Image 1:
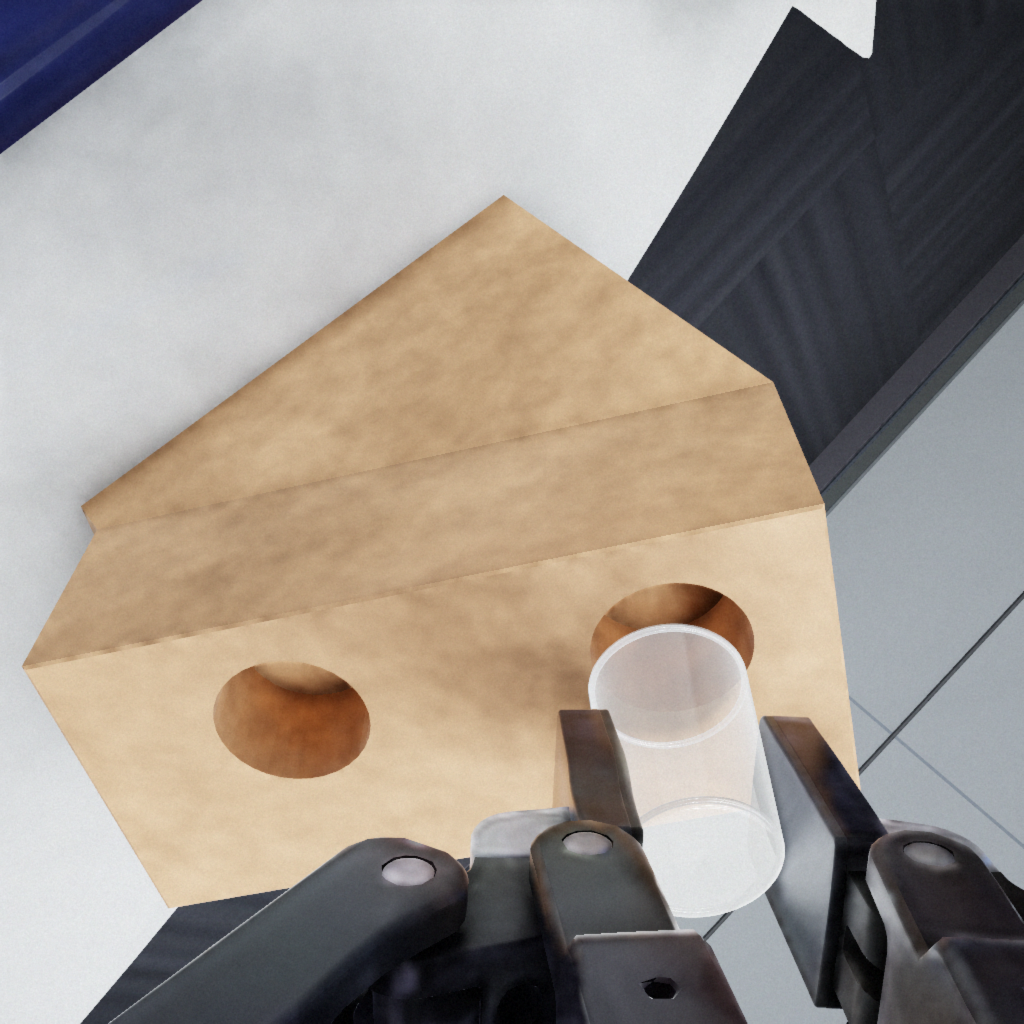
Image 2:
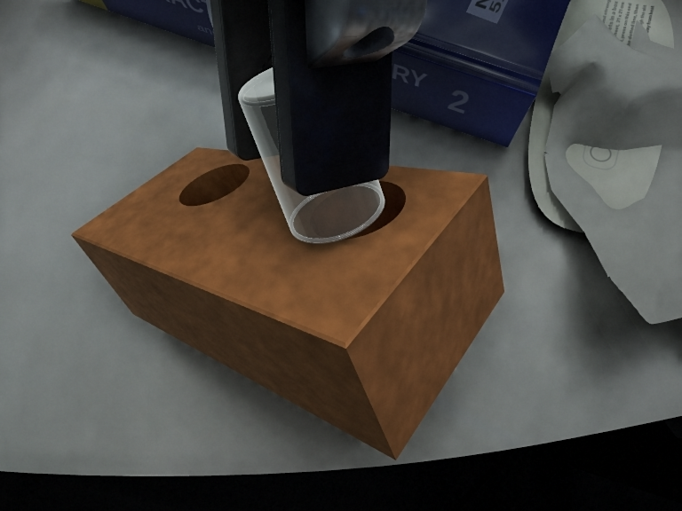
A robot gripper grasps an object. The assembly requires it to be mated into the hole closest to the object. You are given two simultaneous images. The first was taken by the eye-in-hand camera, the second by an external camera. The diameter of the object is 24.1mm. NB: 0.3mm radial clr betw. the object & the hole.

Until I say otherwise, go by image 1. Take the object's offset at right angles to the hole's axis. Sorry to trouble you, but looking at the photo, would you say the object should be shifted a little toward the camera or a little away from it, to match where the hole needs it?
toward
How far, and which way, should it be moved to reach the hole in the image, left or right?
1.6 mm right
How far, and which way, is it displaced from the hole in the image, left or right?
1.6 mm left
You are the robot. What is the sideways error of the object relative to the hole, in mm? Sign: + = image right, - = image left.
-1.6 mm
